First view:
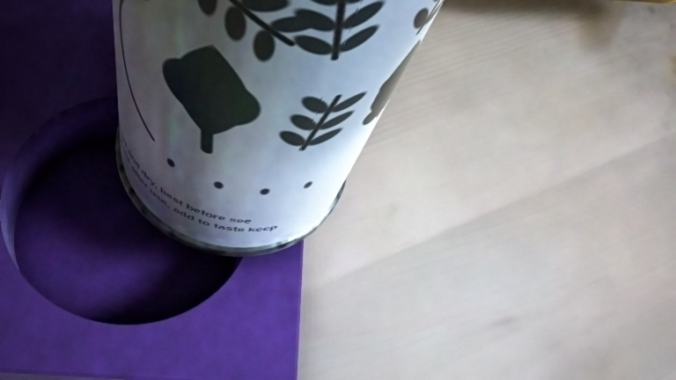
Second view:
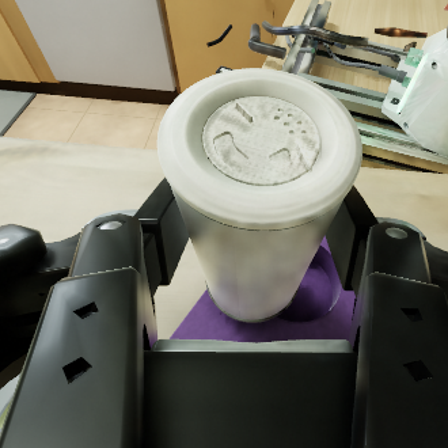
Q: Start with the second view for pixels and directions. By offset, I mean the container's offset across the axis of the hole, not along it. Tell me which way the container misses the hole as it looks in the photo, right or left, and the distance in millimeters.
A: Left, 23 millimeters
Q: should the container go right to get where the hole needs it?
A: yes
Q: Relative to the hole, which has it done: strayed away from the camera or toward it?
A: toward
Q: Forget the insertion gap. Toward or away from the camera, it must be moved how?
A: Away from the camera
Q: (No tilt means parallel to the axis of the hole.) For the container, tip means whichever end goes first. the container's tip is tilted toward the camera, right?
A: no
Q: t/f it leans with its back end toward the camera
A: true
